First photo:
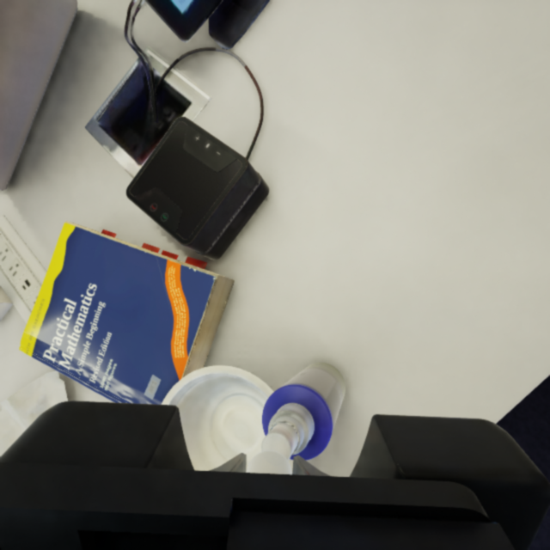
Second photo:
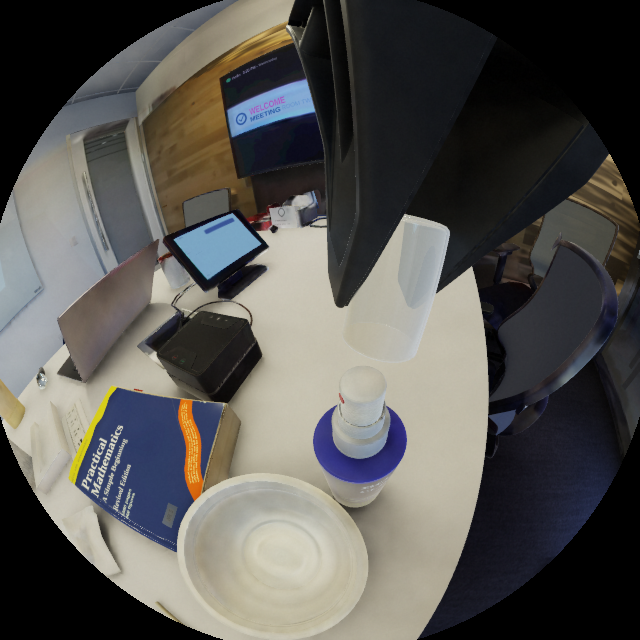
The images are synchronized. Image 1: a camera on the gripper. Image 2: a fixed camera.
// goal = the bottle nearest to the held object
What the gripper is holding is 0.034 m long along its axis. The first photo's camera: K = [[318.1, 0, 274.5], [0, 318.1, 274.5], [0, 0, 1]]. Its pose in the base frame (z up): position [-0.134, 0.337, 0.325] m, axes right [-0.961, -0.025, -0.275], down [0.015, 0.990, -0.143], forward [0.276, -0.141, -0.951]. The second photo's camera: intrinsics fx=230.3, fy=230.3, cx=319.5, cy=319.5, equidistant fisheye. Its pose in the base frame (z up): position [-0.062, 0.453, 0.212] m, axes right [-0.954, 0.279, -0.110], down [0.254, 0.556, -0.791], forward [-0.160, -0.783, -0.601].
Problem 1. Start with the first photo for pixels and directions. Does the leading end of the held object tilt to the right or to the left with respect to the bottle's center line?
left
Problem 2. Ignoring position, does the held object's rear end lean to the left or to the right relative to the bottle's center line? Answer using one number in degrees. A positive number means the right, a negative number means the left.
16
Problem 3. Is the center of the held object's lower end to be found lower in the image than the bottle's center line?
yes
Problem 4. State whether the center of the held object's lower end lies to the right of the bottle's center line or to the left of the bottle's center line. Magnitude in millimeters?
right, 3.2 mm
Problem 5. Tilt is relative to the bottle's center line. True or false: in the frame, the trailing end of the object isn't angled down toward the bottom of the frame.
True
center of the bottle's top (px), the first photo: (275, 449)
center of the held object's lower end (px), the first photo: (269, 475)
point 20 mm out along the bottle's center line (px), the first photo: (264, 465)
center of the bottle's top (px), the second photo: (362, 382)
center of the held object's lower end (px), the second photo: (379, 339)
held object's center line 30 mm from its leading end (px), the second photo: (404, 232)
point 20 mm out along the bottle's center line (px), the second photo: (364, 342)
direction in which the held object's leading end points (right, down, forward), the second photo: [-0.12, 0.89, 0.43]
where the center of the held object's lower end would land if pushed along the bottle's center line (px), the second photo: (375, 386)
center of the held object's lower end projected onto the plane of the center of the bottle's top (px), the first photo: (281, 457)
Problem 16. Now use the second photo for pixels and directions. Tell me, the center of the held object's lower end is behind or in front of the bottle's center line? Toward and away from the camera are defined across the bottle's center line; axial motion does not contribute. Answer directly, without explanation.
in front
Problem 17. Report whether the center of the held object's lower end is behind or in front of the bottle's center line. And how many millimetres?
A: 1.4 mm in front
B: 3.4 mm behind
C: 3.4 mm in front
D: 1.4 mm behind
A
